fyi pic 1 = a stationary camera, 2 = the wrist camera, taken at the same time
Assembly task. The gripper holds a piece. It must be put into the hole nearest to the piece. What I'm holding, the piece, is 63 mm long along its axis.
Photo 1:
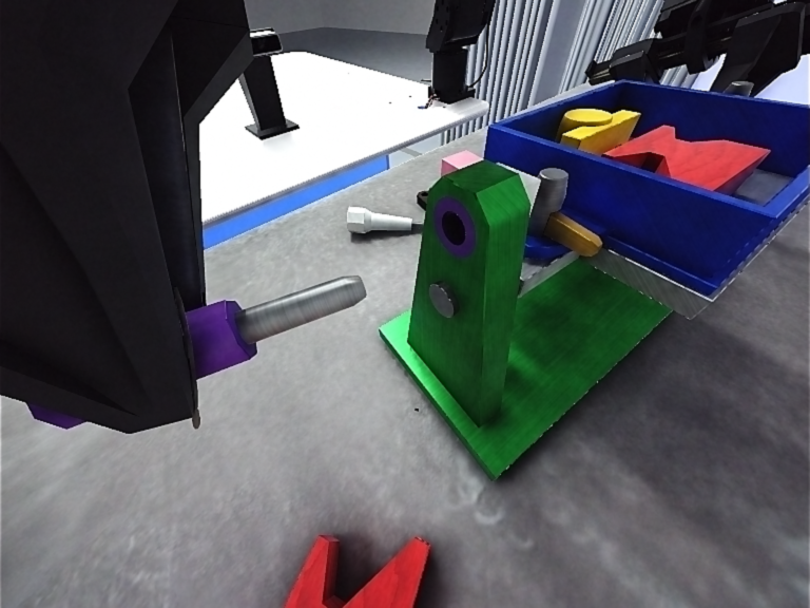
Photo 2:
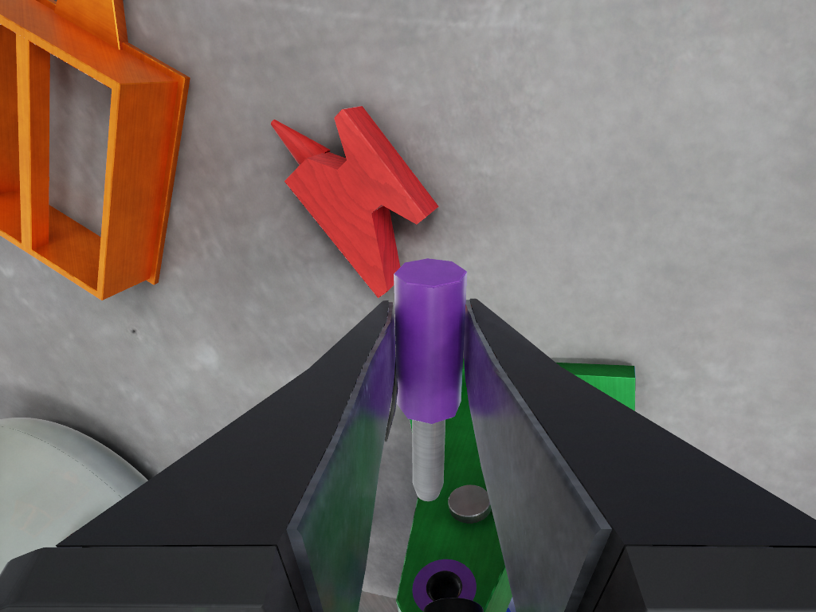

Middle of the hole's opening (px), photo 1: [453, 228]
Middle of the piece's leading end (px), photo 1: [362, 286]
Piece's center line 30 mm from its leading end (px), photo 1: [238, 329]
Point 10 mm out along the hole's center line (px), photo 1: [426, 242]
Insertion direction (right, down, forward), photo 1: [0.81, -0.48, 0.34]
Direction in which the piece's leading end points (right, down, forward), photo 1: [0.90, -0.35, 0.25]
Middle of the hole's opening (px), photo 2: [444, 587]
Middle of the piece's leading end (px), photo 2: [427, 493]
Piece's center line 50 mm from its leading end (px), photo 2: [430, 326]
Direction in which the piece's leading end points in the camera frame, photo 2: [0.01, 0.89, 0.45]
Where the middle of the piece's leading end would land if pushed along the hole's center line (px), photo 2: [444, 578]
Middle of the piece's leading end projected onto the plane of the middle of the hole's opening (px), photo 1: [454, 237]
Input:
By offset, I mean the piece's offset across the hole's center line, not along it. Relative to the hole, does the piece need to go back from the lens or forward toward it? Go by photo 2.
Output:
Forward toward the lens, 3 mm.
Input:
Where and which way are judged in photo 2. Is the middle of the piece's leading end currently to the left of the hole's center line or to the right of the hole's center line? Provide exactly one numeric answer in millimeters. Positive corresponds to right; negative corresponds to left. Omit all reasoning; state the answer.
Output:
+1
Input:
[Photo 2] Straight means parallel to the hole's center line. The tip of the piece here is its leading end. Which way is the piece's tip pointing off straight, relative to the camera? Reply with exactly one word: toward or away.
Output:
away
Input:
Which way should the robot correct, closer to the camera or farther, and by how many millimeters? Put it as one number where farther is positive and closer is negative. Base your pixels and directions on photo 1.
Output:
-1 mm
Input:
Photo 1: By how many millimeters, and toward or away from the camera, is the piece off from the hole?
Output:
1 mm away from the camera.
